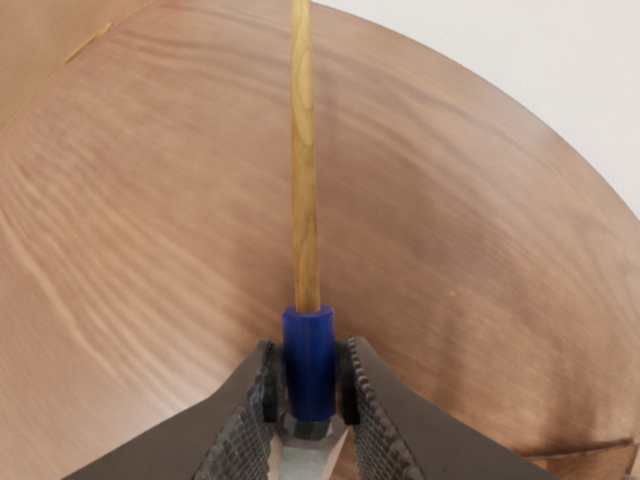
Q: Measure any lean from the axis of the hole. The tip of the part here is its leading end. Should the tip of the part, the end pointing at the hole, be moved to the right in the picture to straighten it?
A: No
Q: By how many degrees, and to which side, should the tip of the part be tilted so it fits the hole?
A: 13.2° to the left
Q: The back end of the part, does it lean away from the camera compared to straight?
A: Yes
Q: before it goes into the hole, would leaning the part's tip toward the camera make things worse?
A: yes
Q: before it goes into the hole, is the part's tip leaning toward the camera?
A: yes
